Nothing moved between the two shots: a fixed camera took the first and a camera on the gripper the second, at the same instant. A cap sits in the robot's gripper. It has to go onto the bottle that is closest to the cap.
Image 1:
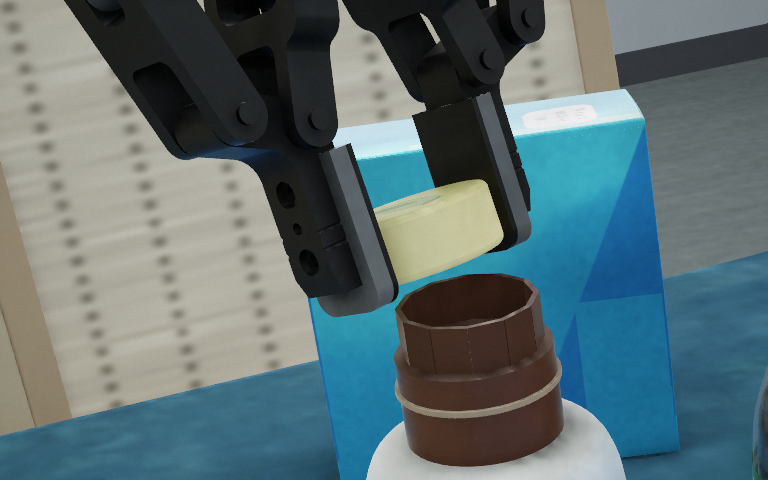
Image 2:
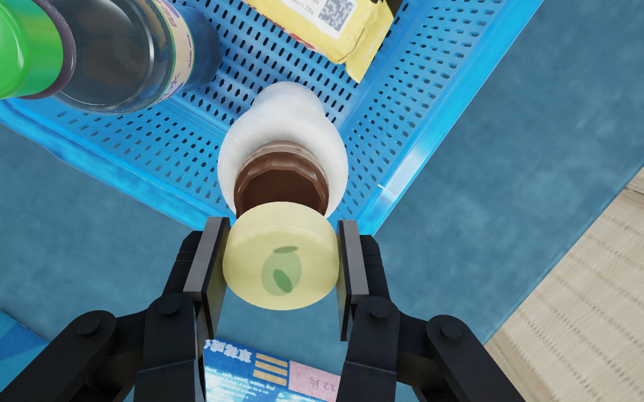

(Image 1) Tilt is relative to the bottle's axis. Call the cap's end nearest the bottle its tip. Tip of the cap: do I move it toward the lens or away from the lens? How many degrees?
Away from the lens, 12°
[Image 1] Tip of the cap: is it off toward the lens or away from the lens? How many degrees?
Toward the lens, 12°
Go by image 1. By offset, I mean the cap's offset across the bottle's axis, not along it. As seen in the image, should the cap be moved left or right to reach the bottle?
Right
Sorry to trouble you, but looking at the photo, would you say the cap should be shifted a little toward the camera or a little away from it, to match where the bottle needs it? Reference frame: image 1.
toward
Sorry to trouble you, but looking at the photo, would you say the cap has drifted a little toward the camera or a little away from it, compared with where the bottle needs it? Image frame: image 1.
away
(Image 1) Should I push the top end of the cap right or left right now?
Right
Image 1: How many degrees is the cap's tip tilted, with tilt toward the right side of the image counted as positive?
10°
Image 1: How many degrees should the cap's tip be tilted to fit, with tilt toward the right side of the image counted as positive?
-10°
